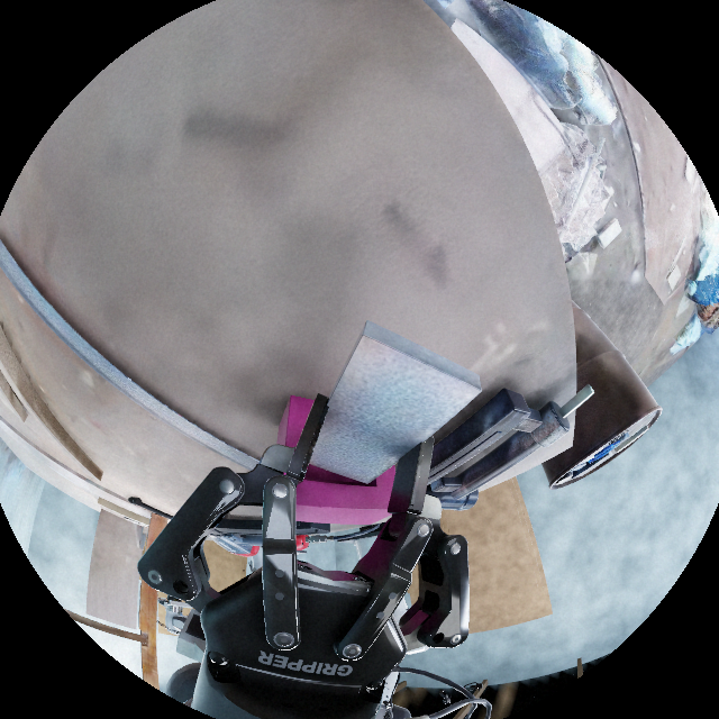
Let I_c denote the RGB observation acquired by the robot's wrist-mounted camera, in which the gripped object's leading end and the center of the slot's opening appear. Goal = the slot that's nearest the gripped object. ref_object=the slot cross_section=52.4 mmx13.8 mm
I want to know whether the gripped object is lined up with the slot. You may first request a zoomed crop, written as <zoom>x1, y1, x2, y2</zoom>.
<zoom>250, 280, 490, 520</zoom>
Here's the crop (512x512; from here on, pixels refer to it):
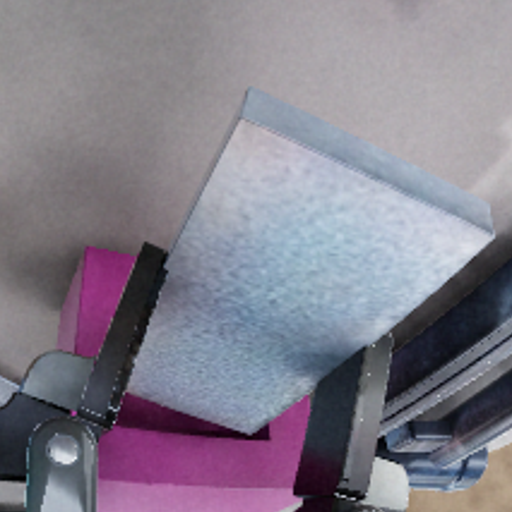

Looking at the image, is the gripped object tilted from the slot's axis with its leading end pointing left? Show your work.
Leading end at (182, 400)
50 mm back along its center line: (245, 329)
If it were straight, that would be at (256, 319)
The difference has a component of 10.5 px left
At about 4.04 px/mm, that's 10.5 / 4.04 = 2.6 mm
Its rear end leans asin(2.6 / 50) = 3° that way, so its leading end points right
So: no

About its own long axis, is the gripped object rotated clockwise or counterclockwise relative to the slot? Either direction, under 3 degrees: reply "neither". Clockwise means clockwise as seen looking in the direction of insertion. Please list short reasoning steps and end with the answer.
Across its leading end, its midline runs from (108, 372) to (253, 423)
Matched to the slot, that would run from (104, 390) to (254, 406)
So it's rolled about 14° clockwise
So: clockwise

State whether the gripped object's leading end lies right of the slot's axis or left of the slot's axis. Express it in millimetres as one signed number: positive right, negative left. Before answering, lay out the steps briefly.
Leading end at (182, 400), slot at (193, 415)
Gap along the axis ≈ 6.9 mm
Pushed straight in, it lands at (174, 408)
Its miss has a component of 19.3 px left
Scale that way ≈ 3.1 px/mm
Offset = 19.3 / 3.1 = 6.2 mm
So: -6.2

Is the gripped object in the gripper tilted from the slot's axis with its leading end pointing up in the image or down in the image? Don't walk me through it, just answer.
up

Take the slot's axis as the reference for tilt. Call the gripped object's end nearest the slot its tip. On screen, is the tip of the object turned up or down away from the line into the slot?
up

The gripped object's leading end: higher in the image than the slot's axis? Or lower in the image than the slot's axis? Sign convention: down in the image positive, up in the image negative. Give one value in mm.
-1.2

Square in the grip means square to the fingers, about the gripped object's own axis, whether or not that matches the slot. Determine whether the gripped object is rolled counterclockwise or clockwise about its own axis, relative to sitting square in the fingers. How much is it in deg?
0 degrees

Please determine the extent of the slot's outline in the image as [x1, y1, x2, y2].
[109, 383, 270, 441]
